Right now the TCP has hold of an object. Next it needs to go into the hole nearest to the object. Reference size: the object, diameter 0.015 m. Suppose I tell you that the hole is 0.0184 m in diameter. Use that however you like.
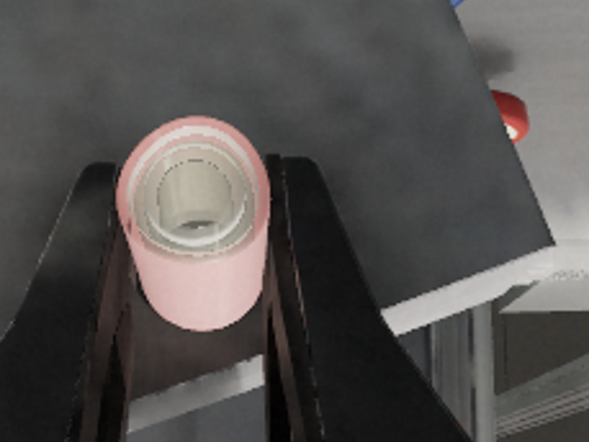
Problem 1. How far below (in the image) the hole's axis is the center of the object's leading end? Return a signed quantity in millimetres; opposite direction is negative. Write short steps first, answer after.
Leading end at (202, 269), hole at (201, 251)
Gap along the axis ≈ 1.6 mm
Pushed straight in, it lands at (202, 271)
Its miss has a component of 20.4 px down in the image
Scale that way ≈ 8.07 px/mm
Offset = 20.4 / 8.07 = 2.5 mm
So: 2.5
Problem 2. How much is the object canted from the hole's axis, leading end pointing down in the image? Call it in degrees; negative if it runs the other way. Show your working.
Leading end at (202, 269)
30 mm back along its center line: (195, 203)
If it were straight, that would be at (198, 211)
The difference has a component of 7.2 px up in the image
At about 9.84 px/mm, that's 7.2 / 9.84 = 0.7 mm
Its rear end leans asin(0.7 / 30) = 1° that way, so its leading end points down in the image
So: 1
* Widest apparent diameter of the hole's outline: 151 px
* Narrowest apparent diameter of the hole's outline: 147 px
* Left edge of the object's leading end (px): (140, 270)
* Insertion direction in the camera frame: [0.05, 0.26, 0.96]
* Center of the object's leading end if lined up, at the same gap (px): (201, 248)
